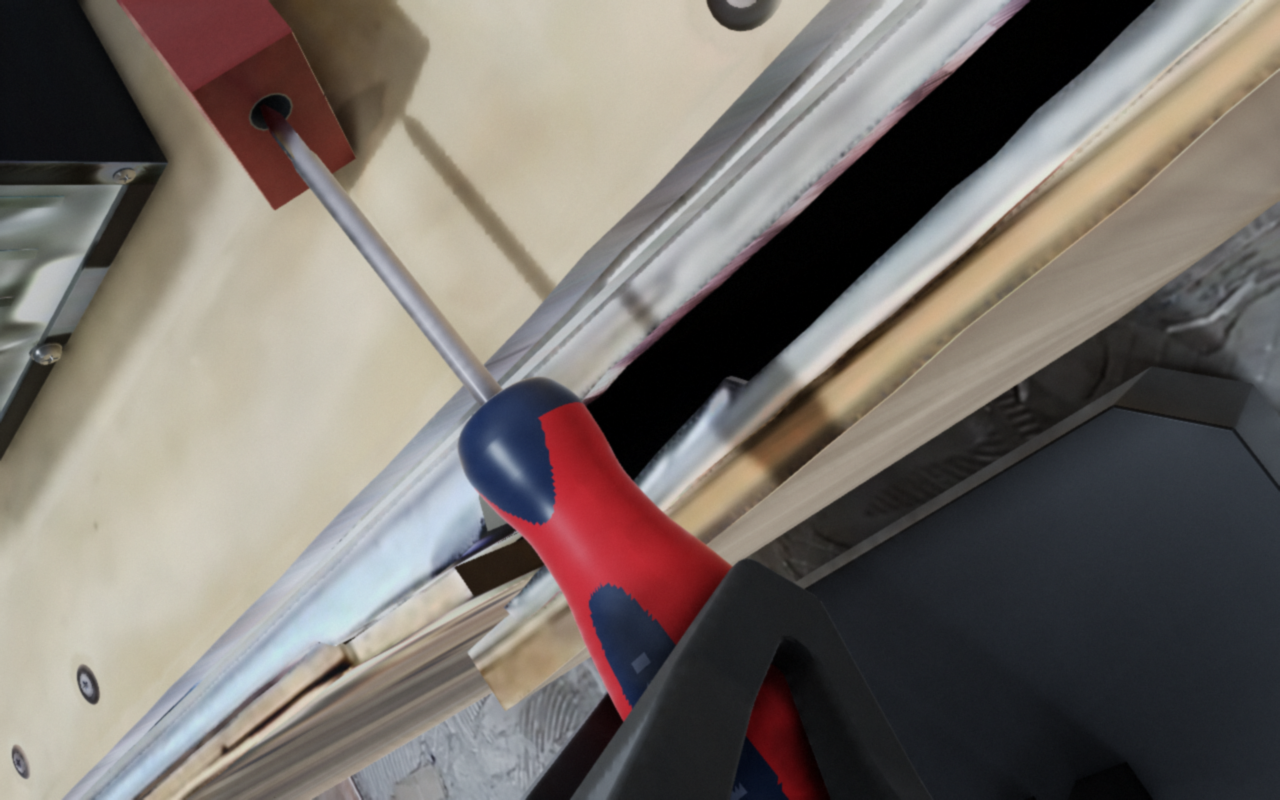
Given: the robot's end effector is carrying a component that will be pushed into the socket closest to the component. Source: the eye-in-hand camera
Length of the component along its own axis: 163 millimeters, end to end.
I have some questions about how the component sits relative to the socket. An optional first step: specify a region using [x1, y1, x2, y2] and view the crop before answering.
[170, 20, 350, 200]
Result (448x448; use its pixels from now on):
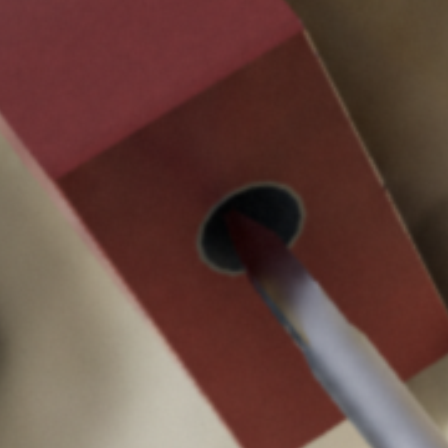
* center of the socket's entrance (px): (251,228)
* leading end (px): (228,214)
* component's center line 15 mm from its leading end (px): (341,357)
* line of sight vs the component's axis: 51°
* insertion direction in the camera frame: [-0.62, -0.74, 0.27]
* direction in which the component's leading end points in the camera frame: [-0.62, -0.74, 0.25]
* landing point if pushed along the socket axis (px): (222,206)
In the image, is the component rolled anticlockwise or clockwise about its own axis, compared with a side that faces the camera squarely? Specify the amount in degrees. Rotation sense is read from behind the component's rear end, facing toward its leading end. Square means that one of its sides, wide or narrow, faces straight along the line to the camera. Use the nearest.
10° clockwise
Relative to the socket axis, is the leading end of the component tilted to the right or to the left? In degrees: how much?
0°
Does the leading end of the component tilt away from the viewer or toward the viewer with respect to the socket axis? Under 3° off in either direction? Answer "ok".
ok
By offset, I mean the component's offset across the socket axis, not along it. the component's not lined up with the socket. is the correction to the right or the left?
to the right
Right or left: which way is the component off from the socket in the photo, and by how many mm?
Left, 0.7 mm
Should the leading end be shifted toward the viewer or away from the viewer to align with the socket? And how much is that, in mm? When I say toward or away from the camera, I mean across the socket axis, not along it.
3.6 mm away
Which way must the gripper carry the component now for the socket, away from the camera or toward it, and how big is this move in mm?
Away from the camera, 3.6 mm.
